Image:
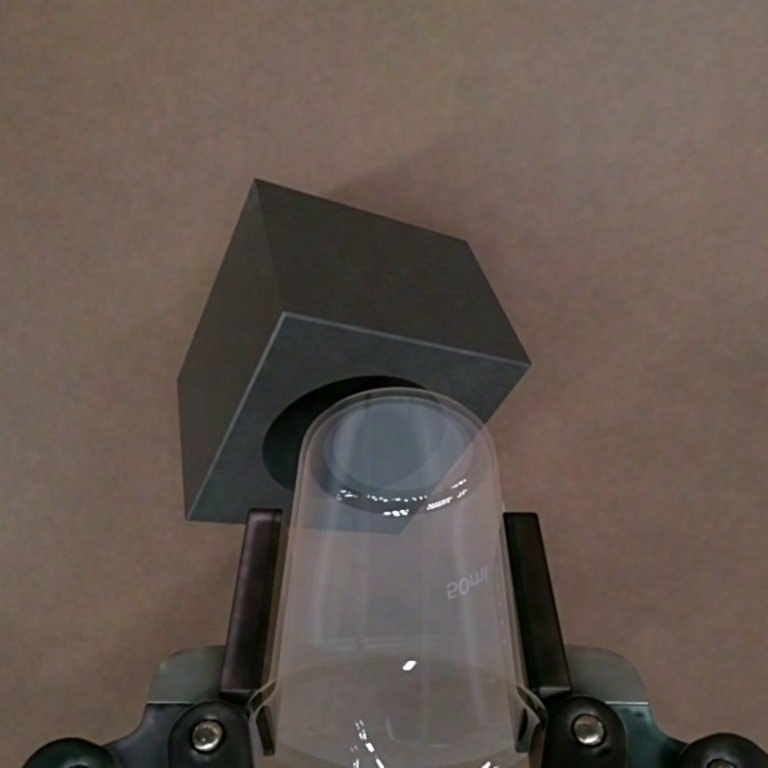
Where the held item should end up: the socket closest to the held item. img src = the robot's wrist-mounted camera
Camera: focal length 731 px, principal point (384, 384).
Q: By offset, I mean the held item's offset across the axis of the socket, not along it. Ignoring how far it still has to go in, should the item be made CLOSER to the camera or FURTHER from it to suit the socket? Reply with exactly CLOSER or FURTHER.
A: FURTHER
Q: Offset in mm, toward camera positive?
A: 16.5 mm
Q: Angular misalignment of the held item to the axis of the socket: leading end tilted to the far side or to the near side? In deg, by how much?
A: far side, 5 degrees
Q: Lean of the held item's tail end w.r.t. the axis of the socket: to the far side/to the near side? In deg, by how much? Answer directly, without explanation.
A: near side, 5 degrees
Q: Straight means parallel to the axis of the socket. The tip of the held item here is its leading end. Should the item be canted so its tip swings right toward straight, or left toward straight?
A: Left
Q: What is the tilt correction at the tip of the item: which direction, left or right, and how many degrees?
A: Left, 14°
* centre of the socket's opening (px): (356, 442)
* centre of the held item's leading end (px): (398, 447)
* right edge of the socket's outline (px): (445, 415)
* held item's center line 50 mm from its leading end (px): (395, 661)
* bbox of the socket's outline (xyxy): [262, 375, 445, 498]
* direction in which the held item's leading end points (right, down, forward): [0.02, -0.70, 0.72]
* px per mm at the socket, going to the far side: 2.4
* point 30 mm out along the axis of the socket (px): (382, 540)
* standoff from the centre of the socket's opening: 18.0 mm
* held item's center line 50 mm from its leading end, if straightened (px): (465, 659)
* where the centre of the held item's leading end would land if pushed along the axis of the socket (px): (380, 391)
